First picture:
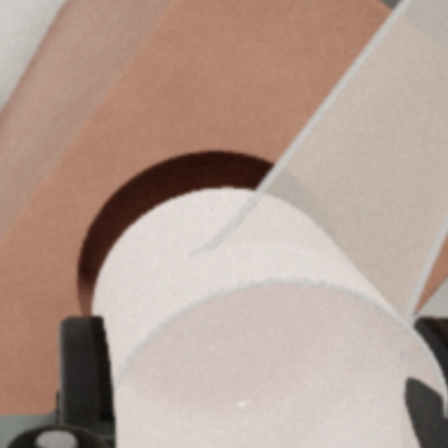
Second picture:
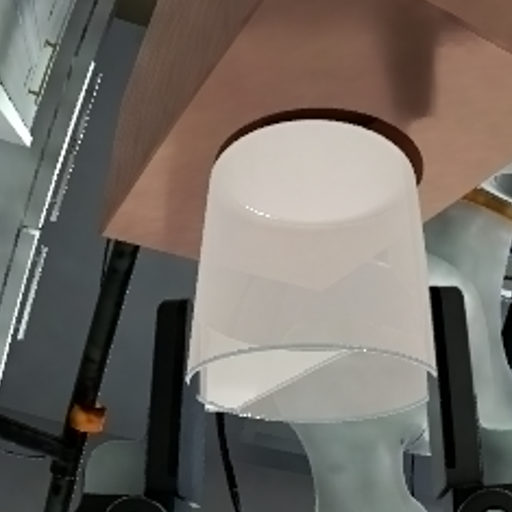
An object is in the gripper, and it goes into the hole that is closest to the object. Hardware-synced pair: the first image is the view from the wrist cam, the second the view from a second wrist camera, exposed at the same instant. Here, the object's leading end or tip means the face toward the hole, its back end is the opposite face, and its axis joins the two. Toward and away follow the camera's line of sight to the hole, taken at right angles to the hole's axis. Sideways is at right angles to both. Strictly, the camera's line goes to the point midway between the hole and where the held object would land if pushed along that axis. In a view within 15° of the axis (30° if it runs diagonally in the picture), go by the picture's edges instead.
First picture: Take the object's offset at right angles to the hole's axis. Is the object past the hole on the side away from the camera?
Yes

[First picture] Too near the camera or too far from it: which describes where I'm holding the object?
Too far from it.
